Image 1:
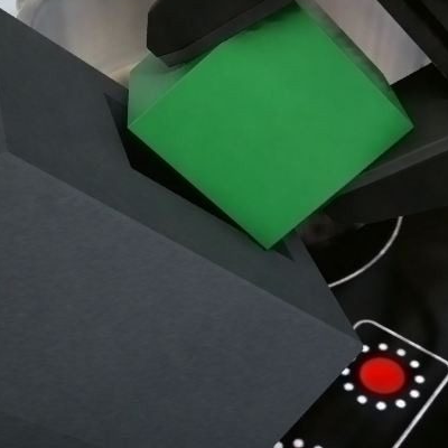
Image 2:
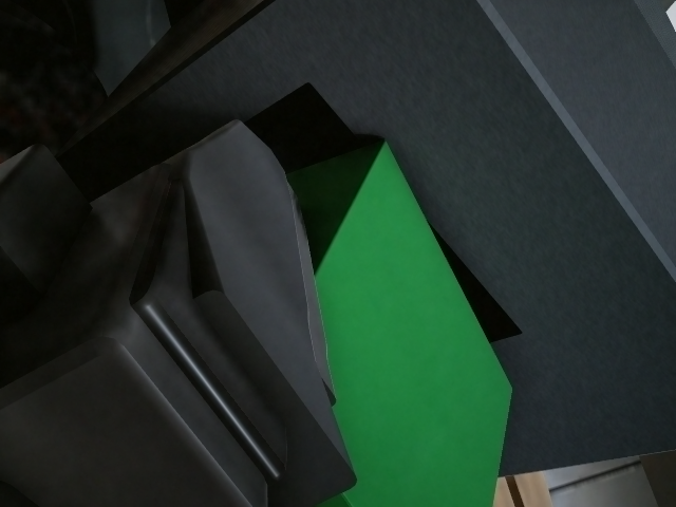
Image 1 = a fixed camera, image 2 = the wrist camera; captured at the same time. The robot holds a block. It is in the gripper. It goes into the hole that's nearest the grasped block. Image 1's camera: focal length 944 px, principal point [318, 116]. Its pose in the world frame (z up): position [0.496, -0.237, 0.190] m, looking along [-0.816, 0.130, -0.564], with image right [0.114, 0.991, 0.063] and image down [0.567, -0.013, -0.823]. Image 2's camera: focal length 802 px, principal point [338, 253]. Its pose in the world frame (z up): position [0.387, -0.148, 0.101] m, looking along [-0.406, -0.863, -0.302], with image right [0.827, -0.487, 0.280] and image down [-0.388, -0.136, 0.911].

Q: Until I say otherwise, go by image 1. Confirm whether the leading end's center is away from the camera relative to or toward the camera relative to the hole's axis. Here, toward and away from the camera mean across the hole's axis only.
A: Toward
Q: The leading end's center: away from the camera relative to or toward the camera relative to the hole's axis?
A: Toward
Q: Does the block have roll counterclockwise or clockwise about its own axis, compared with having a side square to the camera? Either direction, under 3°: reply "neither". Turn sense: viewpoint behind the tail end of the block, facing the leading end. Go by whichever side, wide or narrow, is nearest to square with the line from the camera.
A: Counterclockwise
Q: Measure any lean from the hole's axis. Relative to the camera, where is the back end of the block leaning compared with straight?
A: Toward the camera
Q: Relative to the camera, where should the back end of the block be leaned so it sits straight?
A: Away from the camera
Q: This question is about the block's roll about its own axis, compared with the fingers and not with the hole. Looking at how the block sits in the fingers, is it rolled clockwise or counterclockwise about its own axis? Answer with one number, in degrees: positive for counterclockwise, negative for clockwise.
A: -2
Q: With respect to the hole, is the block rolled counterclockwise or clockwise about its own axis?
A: Clockwise
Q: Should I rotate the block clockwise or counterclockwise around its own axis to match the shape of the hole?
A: Counterclockwise
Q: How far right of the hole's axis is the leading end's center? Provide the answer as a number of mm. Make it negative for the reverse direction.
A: -2.6
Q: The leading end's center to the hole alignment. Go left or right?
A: Right
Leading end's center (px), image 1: [196, 159]
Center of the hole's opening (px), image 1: [198, 176]
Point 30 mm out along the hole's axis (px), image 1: [294, 65]
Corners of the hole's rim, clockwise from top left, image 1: [103, 92], [251, 183], [295, 262], [131, 167]
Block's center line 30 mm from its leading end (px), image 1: [310, 59]
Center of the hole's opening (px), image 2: [330, 258]
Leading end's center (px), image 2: [358, 297]
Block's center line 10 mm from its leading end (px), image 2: [336, 350]
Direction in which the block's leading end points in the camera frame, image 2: [0.28, -0.57, 0.77]
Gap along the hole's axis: 3.7 mm
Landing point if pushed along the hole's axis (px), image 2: [367, 276]
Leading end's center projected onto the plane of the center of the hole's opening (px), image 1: [185, 173]
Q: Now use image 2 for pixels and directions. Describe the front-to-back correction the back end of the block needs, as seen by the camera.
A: Leaning away from the camera
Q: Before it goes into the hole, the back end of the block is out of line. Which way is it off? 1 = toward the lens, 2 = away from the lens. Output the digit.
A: 1
